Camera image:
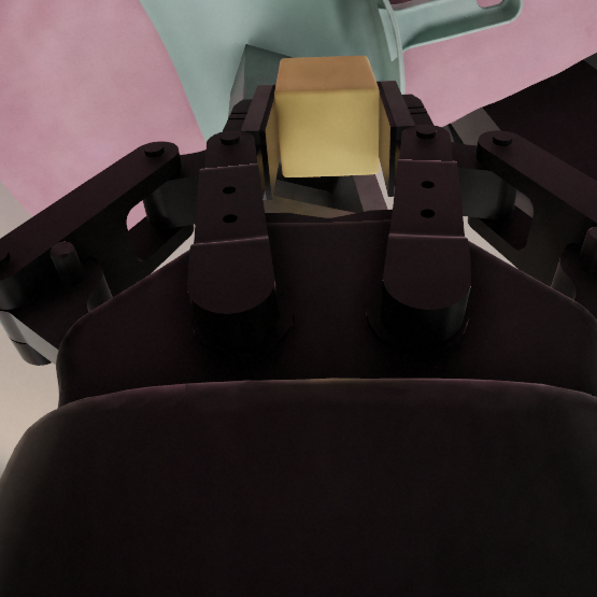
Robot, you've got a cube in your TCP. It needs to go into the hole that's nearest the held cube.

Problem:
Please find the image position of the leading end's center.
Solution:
[329, 153]
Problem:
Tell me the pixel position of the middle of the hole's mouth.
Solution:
[312, 174]
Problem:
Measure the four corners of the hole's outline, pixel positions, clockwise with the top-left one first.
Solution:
[266, 137], [347, 156], [364, 214], [269, 196]
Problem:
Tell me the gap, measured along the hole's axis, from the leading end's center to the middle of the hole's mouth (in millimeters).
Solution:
11.2
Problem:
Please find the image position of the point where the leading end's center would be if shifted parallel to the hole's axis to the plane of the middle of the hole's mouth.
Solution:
[318, 177]
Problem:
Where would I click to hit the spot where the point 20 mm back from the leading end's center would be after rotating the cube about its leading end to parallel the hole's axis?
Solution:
[350, 106]
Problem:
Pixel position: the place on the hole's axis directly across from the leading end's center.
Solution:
[323, 150]
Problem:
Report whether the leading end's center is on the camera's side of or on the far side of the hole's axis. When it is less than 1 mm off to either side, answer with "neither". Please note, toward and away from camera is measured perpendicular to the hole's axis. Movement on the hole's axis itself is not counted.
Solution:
neither
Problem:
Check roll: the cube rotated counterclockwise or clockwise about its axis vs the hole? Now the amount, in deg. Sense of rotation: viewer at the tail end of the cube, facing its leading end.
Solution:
7° clockwise
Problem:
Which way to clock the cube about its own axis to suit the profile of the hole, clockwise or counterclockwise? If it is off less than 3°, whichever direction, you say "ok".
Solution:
counterclockwise
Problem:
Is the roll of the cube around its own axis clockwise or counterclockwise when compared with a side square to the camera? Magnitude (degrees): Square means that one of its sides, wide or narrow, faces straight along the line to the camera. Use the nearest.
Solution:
1° counterclockwise
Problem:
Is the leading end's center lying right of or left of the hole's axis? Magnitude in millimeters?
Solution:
2.4 mm right
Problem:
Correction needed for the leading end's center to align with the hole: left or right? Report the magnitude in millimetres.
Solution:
2.4 mm left
